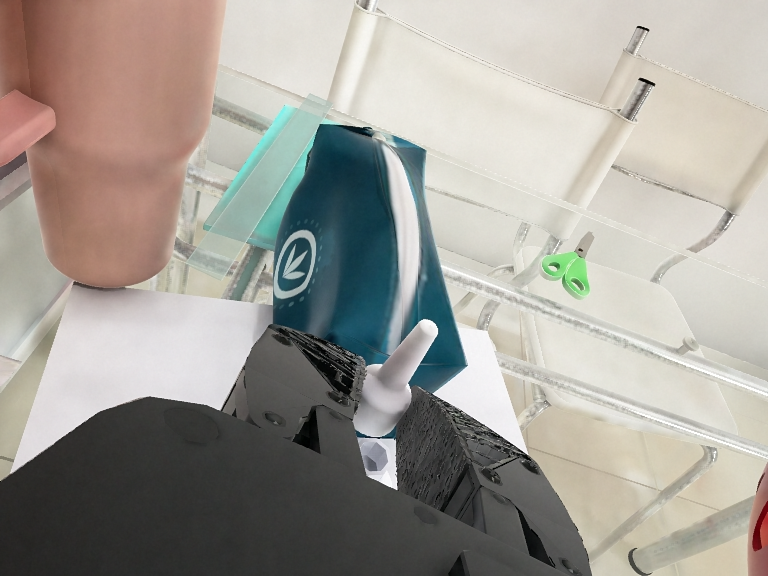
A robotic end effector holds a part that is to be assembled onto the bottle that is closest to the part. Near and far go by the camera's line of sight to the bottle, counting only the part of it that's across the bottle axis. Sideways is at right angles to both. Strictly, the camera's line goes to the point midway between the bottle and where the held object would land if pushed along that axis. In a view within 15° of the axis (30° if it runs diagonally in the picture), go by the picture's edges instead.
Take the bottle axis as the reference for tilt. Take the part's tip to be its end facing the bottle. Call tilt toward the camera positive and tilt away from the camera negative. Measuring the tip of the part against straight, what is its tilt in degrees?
+10.4°
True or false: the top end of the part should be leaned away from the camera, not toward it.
False
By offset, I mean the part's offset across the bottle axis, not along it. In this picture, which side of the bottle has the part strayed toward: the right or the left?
It has strayed toward the left.
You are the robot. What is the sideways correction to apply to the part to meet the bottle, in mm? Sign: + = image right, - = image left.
+10 mm
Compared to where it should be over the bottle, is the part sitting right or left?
left
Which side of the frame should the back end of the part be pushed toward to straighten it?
Left
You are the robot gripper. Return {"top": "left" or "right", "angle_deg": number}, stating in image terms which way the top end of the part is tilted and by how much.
{"top": "right", "angle_deg": 2.1}
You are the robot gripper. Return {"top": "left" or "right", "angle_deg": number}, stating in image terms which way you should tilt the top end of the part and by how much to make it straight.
{"top": "left", "angle_deg": 2.1}
